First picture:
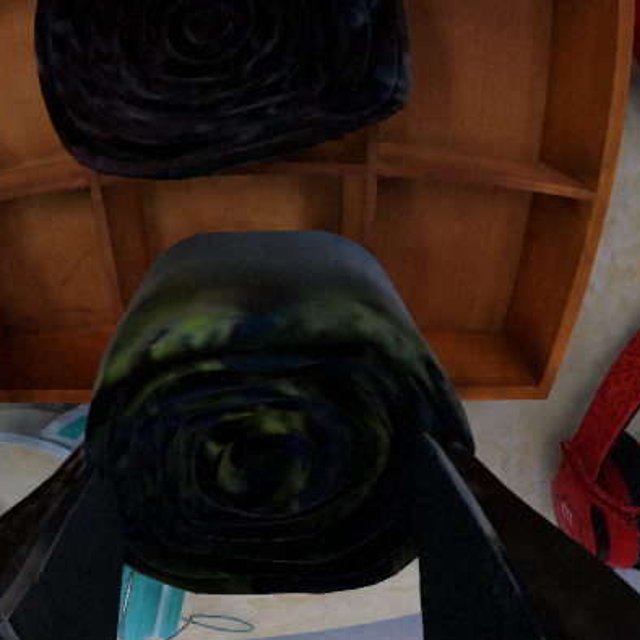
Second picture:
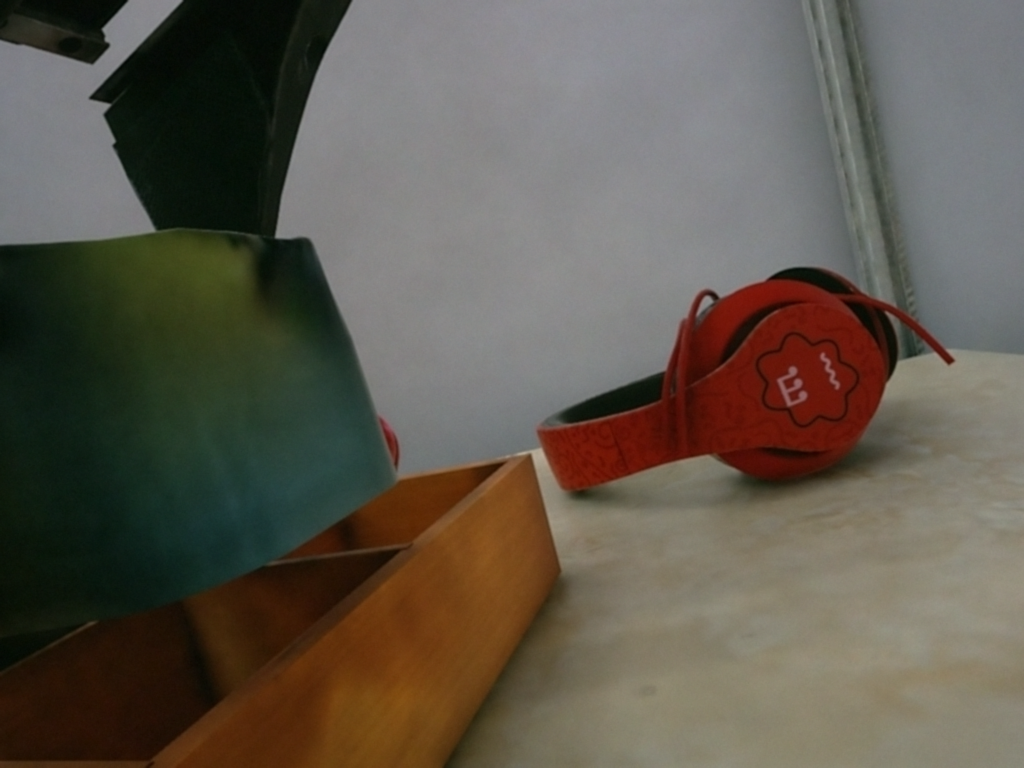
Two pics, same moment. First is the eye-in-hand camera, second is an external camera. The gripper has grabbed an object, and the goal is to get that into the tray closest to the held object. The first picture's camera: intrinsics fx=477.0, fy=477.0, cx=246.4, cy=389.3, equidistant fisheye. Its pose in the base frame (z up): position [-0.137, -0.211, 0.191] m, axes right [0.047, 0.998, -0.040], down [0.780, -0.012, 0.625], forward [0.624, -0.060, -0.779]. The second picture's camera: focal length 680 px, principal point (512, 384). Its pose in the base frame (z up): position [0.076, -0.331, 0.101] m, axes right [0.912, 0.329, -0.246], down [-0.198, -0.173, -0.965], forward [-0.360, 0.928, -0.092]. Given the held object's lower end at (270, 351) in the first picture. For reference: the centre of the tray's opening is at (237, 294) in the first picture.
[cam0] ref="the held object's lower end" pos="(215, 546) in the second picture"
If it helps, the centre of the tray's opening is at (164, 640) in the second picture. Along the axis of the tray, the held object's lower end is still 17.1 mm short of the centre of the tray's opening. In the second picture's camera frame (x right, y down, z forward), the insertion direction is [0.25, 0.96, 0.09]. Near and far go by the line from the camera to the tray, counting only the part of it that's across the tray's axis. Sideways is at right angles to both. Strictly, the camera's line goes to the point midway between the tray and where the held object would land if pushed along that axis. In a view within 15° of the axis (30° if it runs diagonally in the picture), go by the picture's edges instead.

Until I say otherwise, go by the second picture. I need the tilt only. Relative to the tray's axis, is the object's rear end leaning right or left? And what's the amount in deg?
Left, 1°

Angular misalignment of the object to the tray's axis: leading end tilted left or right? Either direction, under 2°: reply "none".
none

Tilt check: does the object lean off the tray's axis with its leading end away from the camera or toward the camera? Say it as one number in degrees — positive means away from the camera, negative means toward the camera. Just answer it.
-3

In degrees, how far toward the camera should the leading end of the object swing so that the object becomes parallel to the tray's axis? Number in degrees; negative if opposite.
-3
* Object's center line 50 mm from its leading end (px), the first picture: (272, 462)
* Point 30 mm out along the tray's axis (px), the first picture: (231, 343)
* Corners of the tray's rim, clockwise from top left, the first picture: (99, 185), (366, 173), (349, 388), (141, 391)
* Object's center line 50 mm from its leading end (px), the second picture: (146, 342)
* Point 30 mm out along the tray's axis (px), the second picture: (125, 516)
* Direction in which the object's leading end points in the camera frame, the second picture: [0.29, 0.95, 0.06]
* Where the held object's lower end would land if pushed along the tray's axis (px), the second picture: (236, 614)
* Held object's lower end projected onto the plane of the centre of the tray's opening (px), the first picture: (270, 323)

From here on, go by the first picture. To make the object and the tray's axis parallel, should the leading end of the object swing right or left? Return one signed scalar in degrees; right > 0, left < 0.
0

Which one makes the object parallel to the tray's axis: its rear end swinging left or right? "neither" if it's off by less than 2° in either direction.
neither
